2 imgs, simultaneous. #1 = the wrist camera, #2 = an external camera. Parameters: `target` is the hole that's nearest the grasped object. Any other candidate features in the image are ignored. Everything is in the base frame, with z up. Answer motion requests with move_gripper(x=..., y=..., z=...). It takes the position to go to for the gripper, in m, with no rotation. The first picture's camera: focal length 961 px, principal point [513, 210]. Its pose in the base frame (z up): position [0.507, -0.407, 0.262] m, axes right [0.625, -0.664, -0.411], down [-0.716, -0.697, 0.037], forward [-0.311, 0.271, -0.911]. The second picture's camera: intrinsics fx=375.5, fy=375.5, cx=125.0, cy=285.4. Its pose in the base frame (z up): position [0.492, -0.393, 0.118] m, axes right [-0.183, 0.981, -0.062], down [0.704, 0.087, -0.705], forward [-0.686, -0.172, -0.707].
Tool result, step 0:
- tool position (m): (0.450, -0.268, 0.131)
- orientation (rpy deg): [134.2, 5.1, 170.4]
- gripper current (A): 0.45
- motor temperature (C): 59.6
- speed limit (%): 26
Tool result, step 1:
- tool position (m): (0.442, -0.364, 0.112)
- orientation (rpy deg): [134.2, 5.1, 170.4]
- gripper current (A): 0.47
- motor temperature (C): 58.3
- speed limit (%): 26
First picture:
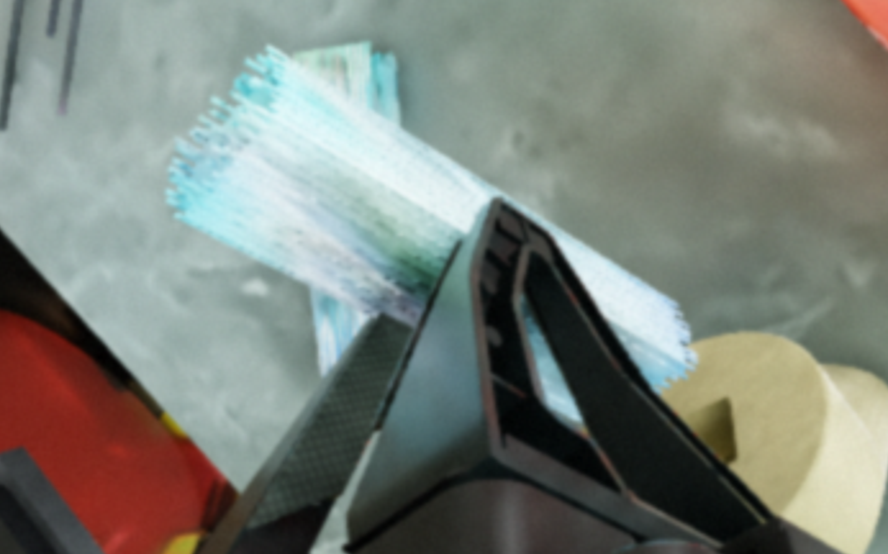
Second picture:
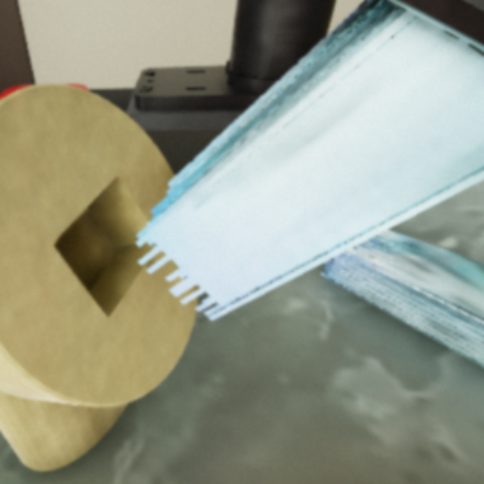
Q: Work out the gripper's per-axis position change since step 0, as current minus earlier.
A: (-0.008, -0.096, -0.019)
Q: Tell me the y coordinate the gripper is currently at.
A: -0.364
